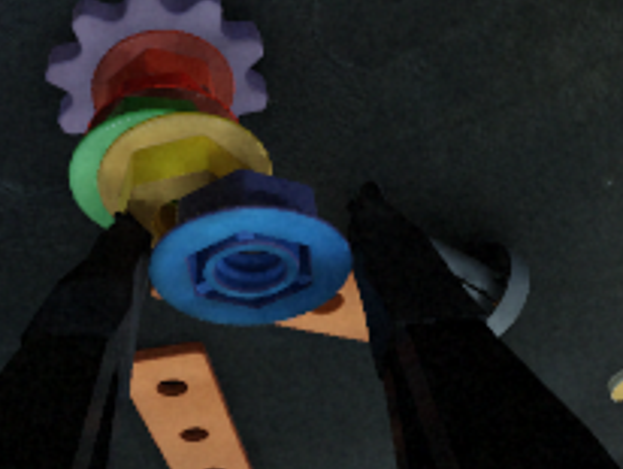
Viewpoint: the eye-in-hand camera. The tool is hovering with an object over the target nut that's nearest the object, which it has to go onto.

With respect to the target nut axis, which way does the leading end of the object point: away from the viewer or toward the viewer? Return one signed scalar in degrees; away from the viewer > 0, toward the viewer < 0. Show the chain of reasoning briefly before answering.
If it were straight, the object would be seen about 45° from end-on
It's seen about 51° from end-on
Its tail end leans 51 - 45 = 6° away from the viewer, so its leading end points toward the viewer
Answer: -6
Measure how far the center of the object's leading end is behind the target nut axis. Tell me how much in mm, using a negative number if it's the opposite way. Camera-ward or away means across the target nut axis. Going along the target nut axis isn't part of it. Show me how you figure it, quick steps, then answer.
Leading end at (248, 217), target nut at (187, 223)
Gap along the axis ≈ 3.2 mm
Pushed straight on, it lands at (246, 205)
Its miss has a component of 11.1 px toward the viewer
Scale that way ≈ 3.82 px/mm
Offset = 11.1 / 3.82 = 2.9 mm
Answer: -2.9
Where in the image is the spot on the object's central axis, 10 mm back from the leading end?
(250, 262)
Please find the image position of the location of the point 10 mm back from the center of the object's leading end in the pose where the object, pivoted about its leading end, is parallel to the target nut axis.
(254, 258)
